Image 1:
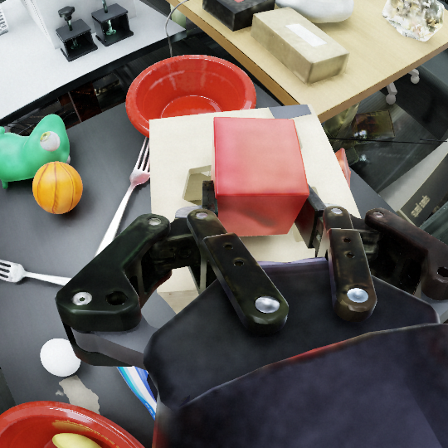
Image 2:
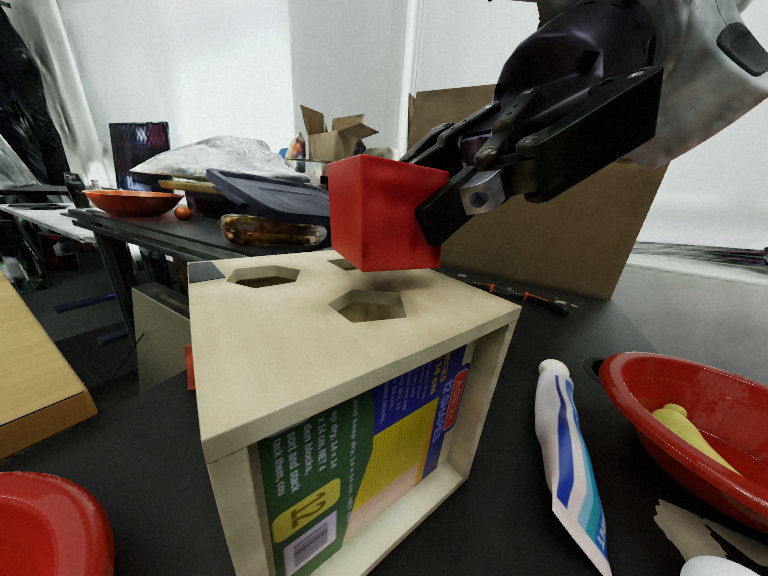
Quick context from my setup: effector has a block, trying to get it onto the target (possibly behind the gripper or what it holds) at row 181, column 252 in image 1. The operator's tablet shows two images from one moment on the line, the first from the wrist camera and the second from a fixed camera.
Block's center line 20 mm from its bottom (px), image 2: [387, 222]
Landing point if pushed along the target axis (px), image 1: [245, 211]
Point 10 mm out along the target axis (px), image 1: [253, 173]
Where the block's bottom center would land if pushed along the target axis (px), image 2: [381, 281]
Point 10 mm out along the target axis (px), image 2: [341, 265]
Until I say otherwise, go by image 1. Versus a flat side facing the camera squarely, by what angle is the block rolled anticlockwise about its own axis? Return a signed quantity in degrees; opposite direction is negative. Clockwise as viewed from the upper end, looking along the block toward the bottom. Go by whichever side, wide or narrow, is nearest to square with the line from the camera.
16.2
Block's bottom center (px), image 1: [248, 200]
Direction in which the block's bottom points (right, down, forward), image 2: [-0.12, 0.93, 0.36]
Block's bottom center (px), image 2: [383, 258]
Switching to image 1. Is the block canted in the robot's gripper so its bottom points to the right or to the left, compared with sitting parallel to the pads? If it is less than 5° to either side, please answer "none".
none
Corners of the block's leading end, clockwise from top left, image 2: [330, 248], [396, 248], [440, 268], [361, 273]
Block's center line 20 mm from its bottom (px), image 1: [251, 185]
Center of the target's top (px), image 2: [341, 282]
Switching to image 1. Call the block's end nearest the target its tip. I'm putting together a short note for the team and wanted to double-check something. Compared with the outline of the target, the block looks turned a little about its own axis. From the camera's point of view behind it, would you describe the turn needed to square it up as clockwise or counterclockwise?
Counterclockwise
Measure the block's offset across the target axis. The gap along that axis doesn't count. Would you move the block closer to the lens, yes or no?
No
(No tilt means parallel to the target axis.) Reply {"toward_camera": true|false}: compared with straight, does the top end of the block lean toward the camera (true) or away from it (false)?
{"toward_camera": true}
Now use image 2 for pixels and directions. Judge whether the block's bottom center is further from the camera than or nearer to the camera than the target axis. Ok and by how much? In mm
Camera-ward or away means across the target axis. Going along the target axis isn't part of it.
4 mm further
